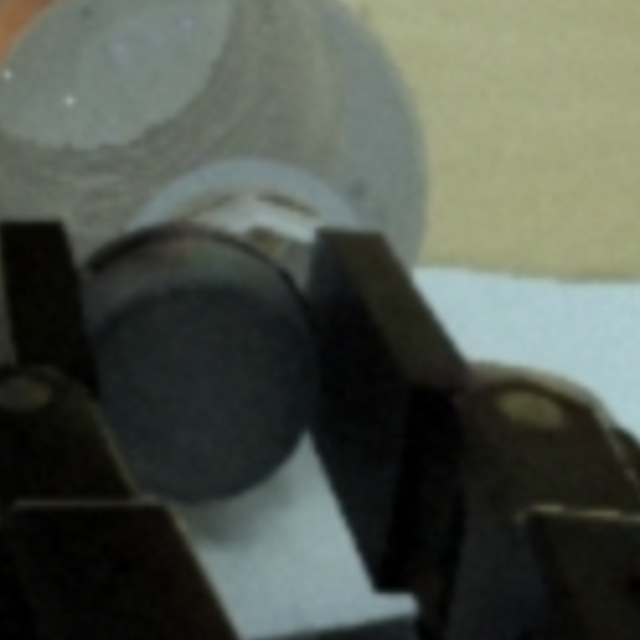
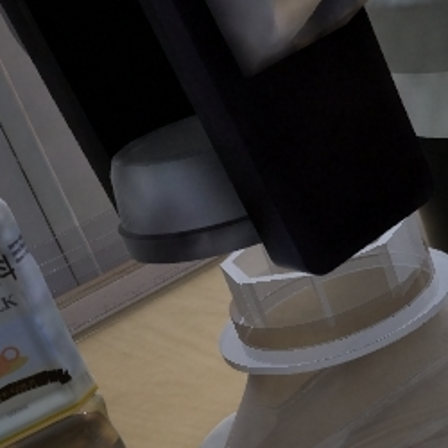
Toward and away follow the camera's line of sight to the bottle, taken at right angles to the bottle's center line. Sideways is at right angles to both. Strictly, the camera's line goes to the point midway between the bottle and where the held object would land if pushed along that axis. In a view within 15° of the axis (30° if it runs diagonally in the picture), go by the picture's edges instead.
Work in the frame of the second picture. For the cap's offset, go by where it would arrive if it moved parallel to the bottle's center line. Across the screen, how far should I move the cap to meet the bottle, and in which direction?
7.1 mm to the right

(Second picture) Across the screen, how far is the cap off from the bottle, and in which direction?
7.1 mm to the left

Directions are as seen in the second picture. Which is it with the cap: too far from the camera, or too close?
Too far from the camera, 6.9 mm.

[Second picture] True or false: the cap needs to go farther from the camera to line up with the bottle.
False
